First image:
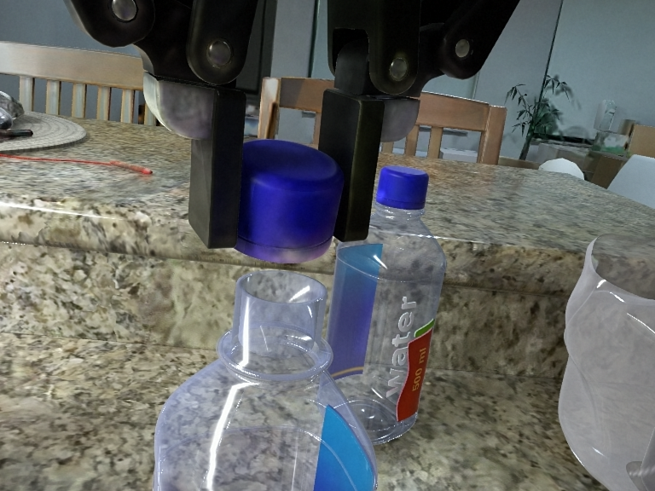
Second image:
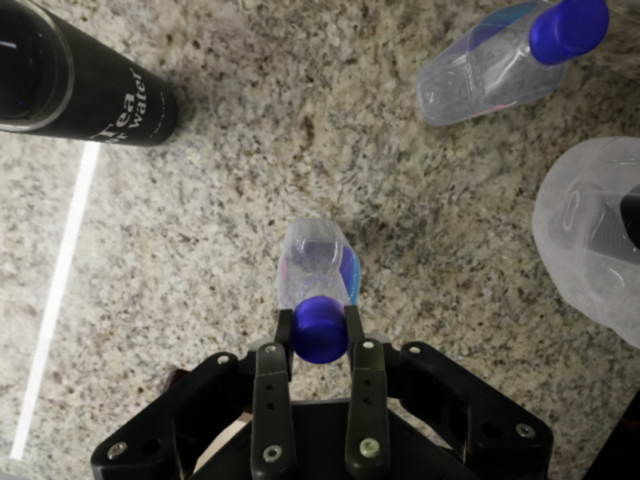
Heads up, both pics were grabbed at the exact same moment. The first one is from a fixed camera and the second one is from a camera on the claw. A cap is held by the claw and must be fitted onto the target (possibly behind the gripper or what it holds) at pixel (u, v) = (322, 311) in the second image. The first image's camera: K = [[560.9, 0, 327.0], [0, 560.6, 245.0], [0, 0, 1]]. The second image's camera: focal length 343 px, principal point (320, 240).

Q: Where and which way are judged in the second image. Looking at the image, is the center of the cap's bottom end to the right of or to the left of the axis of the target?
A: Left
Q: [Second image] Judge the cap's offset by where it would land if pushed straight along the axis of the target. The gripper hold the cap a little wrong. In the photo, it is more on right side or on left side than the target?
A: Left side
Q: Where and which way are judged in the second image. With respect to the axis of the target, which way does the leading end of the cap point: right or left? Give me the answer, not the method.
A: Right
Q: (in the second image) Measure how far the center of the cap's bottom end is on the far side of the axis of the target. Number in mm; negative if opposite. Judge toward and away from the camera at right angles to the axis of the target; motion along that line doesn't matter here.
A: -3
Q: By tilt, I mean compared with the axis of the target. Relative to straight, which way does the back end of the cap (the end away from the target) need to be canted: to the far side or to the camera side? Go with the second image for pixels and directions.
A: Camera side
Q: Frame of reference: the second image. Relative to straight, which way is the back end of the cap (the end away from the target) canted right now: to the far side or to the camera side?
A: Far side
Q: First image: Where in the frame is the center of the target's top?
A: (282, 286)
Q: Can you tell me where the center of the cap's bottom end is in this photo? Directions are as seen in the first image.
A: (275, 232)
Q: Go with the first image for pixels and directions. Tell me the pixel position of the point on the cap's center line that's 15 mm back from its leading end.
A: (283, 182)
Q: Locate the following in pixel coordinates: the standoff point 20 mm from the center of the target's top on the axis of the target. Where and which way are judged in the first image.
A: (289, 217)
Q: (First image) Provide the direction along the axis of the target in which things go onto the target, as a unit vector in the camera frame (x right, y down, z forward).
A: [-0.12, 0.95, 0.30]
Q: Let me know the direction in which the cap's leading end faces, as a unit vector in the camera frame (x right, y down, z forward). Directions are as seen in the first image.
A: [-0.20, 0.84, 0.50]
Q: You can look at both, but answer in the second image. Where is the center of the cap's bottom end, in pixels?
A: (319, 318)
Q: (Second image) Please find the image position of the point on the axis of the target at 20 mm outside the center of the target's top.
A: (324, 326)
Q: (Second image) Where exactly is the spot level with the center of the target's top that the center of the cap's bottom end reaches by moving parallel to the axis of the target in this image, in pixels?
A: (318, 307)
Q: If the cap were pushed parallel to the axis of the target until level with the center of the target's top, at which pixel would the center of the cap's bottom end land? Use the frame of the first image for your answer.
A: (270, 283)
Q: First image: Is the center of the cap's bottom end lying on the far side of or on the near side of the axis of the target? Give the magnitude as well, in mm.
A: 1 mm to the far side
